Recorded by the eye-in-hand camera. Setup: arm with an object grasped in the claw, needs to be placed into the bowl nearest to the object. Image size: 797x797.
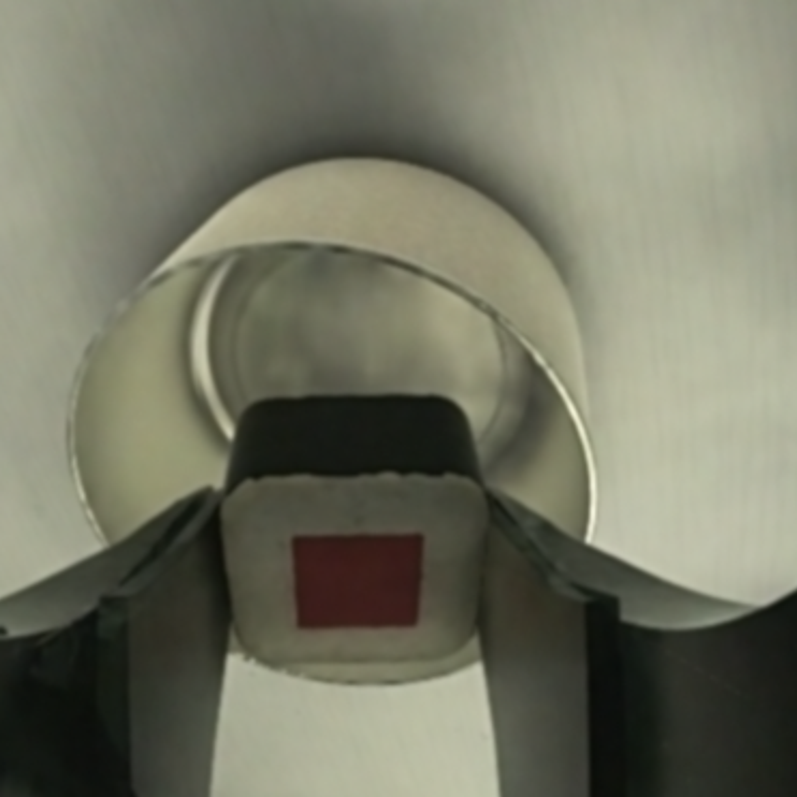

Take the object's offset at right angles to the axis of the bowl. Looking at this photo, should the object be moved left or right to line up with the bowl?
It should be moved left.
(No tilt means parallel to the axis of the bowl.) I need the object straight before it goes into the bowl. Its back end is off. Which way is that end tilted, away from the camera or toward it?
Toward the camera.
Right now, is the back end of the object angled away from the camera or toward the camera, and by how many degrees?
Toward the camera, 4 degrees
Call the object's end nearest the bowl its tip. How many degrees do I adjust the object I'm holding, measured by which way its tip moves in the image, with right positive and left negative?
11°
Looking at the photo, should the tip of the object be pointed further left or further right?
It should be pointed further right.
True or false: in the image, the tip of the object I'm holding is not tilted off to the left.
False
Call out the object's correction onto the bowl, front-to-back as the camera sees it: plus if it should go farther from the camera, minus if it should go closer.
+14.6 mm
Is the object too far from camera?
No
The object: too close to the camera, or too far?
Too close
